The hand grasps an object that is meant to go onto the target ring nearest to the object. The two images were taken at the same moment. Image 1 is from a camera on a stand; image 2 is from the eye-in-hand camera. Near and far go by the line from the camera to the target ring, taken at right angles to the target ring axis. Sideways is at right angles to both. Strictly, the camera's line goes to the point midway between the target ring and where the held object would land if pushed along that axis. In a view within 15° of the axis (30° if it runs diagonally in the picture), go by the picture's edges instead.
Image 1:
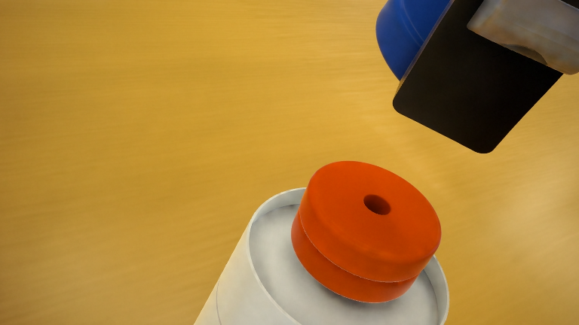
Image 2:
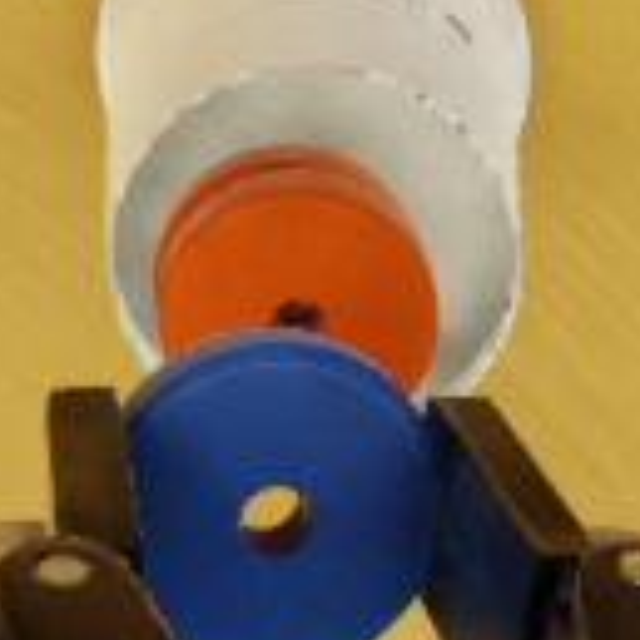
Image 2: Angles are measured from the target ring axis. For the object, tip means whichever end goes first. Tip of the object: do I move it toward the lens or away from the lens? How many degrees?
Toward the lens, 11°
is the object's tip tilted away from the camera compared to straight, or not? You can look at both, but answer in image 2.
yes
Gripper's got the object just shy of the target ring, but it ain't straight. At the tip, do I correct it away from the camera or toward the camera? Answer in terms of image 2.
Toward
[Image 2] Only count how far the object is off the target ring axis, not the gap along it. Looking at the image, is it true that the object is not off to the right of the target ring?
Yes
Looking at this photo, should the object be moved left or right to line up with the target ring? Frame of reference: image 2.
It should be moved right.
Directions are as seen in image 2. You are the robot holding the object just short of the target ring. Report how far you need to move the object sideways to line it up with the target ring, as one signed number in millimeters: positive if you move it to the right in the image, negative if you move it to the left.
+3.3 mm
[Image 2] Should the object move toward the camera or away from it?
toward
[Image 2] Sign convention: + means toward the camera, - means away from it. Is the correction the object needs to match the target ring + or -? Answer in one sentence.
The correction is +.
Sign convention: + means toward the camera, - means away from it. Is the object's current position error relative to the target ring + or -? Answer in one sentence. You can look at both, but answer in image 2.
The error is -.
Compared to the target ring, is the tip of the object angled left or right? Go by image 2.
Left.
